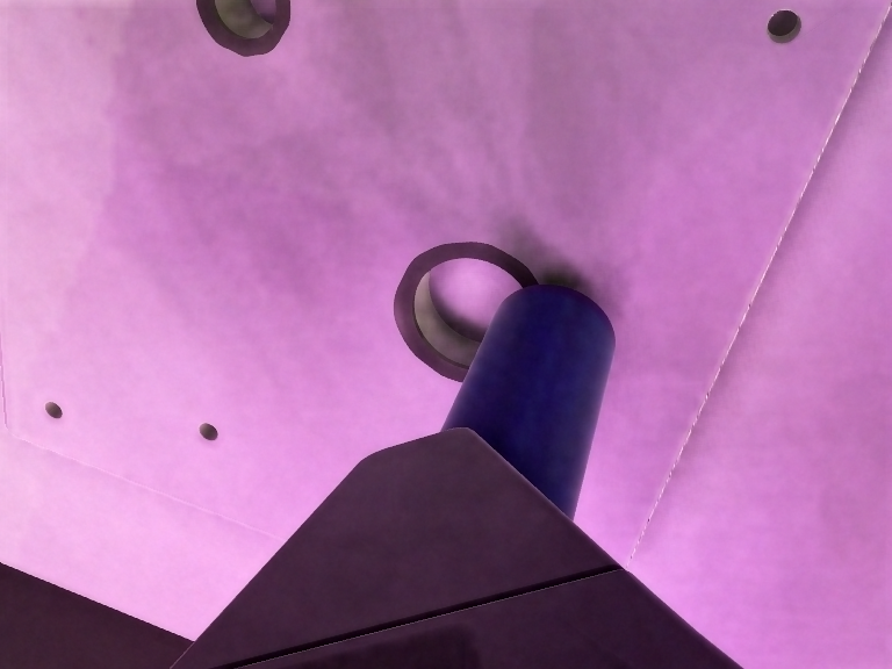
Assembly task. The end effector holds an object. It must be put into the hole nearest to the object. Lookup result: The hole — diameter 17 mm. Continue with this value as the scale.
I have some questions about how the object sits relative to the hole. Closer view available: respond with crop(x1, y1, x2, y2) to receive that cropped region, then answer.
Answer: crop(360, 200, 800, 640)
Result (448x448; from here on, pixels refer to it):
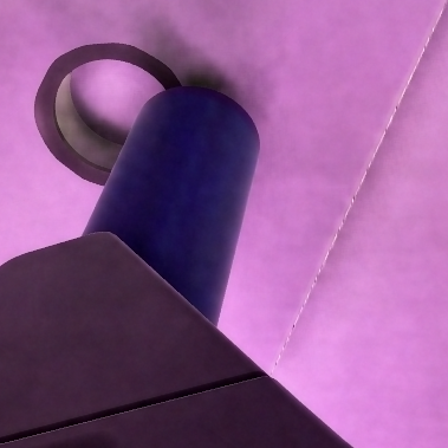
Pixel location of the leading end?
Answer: (196, 138)
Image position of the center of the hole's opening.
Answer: (114, 118)
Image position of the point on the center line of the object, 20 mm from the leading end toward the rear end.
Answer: (160, 240)
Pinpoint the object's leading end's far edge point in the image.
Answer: (174, 183)
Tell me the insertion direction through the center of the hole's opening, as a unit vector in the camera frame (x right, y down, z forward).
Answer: [0.27, -0.46, 0.84]
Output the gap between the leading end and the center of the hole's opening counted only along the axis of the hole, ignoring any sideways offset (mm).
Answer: 4 mm
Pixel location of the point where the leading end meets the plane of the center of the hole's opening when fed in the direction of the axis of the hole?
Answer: (202, 123)
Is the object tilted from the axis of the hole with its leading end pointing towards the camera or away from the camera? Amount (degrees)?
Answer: Towards, 6°
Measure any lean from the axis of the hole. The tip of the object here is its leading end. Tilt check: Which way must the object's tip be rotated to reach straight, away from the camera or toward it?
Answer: The tip must be rotated 6° away from the camera.
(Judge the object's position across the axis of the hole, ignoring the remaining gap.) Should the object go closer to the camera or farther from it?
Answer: Farther
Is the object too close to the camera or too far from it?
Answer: Too close
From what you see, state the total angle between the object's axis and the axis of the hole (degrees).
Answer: 6°
